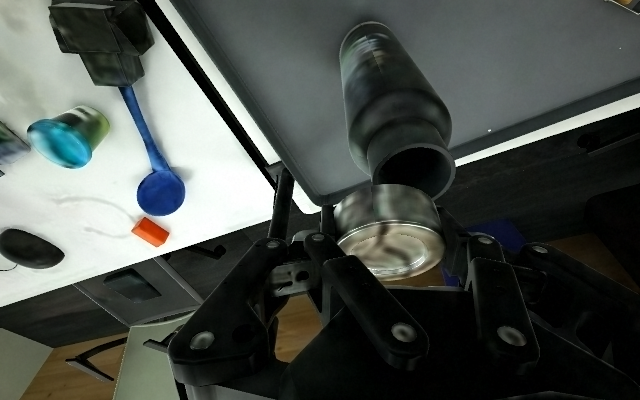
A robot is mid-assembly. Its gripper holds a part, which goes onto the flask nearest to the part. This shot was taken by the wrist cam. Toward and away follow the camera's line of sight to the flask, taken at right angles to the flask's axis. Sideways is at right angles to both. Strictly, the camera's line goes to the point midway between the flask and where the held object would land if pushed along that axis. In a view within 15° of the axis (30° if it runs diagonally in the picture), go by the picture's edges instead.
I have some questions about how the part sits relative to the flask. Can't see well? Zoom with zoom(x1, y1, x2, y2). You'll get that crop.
zoom(250, 80, 490, 320)
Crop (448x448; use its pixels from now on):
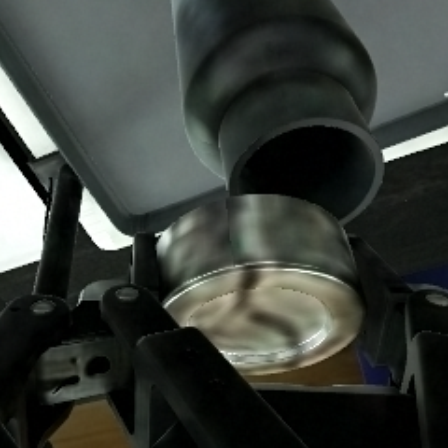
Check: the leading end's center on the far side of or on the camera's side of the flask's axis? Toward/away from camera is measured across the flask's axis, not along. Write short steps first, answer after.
Leading end at (247, 259), flask at (304, 184)
Gap along the axis ≈ 24.3 mm
Pushed straight on, it lands at (236, 207)
Its miss has a component of 4.0 px away from the camera
Scale that way ≈ 2.37 px/mm
Offset = 4.0 / 2.37 = 1.7 mm
Answer: far side
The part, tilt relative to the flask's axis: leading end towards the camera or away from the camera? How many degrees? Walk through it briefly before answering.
If it were straight, the part would be seen about 46° from end-on
It's seen about 53° from end-on
Its tail end leans 53 - 46 = 7° away from the camera, so its leading end points towards the camera
Answer: 7° towards
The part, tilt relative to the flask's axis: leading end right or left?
right
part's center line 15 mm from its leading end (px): (254, 302)
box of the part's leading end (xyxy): [152, 192, 347, 311]
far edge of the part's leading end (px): (266, 308)
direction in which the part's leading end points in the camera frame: [0.03, -0.75, 0.66]
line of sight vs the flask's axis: 40°
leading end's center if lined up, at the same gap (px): (324, 236)
